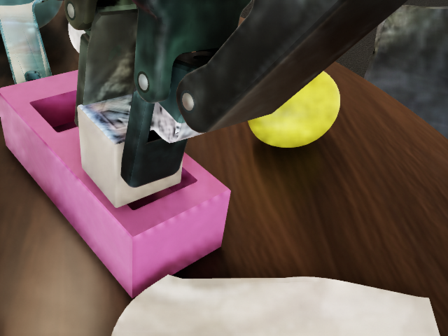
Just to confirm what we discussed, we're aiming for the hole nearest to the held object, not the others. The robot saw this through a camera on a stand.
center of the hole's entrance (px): (146, 174)
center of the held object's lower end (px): (131, 175)
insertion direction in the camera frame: [-0.12, 0.78, 0.61]
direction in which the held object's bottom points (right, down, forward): [-0.14, 0.78, 0.61]
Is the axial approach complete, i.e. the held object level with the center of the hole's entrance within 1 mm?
yes
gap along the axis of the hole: 1 mm
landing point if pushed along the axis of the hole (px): (131, 177)
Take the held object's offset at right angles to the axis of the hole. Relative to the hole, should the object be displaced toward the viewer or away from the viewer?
Away from the viewer
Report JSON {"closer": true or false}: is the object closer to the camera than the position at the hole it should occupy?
{"closer": true}
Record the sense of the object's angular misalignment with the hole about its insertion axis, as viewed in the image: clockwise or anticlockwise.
clockwise
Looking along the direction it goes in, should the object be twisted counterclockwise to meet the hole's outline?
Yes.
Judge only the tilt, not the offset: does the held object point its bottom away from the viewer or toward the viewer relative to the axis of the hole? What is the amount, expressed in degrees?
0 deg
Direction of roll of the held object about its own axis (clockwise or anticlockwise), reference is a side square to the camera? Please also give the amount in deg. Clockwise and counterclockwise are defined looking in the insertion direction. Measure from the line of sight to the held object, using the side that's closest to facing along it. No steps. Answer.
32 deg anticlockwise
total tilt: 1 deg
